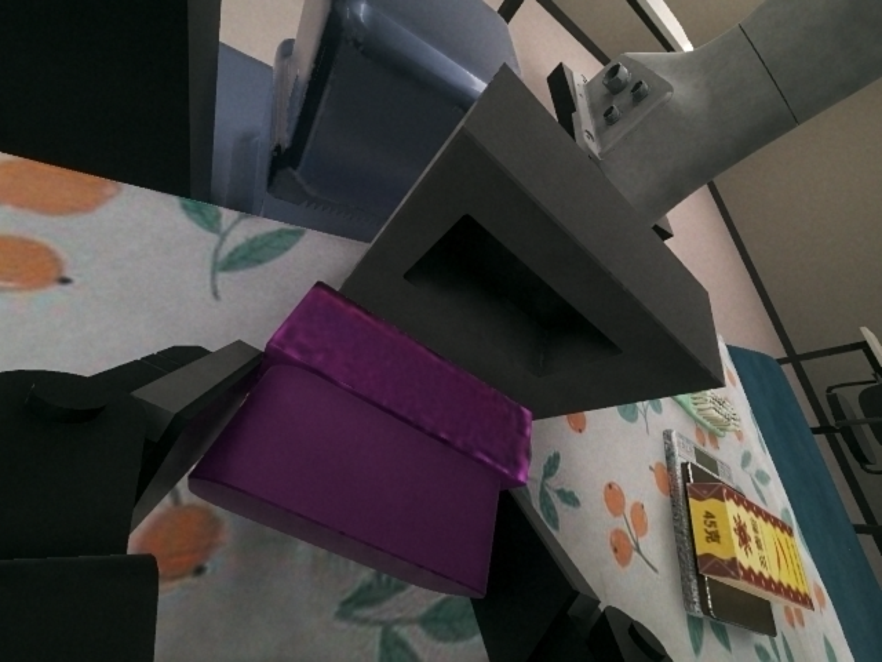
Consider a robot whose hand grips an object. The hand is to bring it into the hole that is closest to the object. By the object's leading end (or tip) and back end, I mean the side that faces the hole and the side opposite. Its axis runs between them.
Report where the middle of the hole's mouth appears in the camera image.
[510, 313]

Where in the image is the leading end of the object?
[406, 377]

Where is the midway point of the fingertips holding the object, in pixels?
[370, 455]

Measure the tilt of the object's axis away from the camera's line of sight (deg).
58 degrees

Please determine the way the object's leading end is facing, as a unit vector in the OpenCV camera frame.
[0.25, -0.71, 0.66]

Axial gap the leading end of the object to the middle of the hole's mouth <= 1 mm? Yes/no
No

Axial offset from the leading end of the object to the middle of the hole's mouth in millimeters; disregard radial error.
34.0 mm

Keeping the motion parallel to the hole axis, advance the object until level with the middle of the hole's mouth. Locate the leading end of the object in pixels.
[444, 291]

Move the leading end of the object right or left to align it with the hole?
Right

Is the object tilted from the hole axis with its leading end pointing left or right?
Left

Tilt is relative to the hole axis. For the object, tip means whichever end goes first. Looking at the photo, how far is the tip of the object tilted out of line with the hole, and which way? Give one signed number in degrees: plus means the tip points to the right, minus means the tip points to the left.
-3°

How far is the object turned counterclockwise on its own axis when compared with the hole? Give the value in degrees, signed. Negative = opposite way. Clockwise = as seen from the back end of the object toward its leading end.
4

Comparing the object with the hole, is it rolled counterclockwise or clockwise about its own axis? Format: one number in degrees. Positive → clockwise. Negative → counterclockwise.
-4

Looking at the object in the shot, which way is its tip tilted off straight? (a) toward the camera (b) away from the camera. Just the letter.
b
